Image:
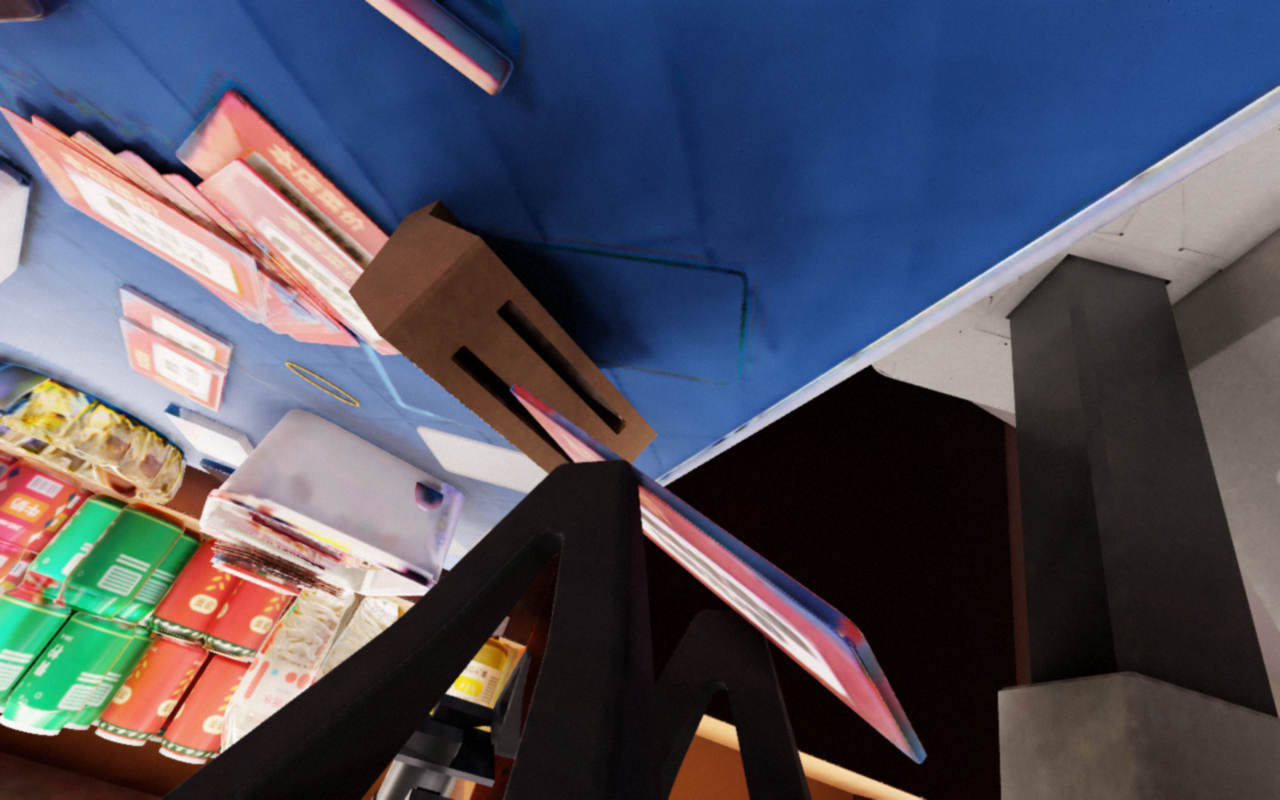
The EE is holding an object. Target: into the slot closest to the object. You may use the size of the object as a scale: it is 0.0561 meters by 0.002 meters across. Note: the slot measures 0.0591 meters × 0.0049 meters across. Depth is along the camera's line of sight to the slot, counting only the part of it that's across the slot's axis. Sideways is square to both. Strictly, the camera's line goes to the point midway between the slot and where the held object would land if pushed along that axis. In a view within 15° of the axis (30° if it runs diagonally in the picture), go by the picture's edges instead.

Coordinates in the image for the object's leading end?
(574, 456)
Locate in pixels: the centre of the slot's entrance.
(529, 416)
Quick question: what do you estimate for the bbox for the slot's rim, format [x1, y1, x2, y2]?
[449, 344, 592, 473]
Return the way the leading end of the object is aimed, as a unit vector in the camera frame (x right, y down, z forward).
[-0.58, -0.32, 0.75]
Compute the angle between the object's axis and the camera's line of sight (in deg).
39 deg
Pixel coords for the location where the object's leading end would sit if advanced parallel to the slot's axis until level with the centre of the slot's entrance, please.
(530, 414)
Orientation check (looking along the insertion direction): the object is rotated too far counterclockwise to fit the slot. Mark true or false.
False
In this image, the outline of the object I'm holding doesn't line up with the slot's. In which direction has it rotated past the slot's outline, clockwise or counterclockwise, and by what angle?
Clockwise, 5°.
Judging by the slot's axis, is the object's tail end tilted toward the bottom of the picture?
no
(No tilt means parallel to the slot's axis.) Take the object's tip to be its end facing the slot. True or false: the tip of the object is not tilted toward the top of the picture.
True
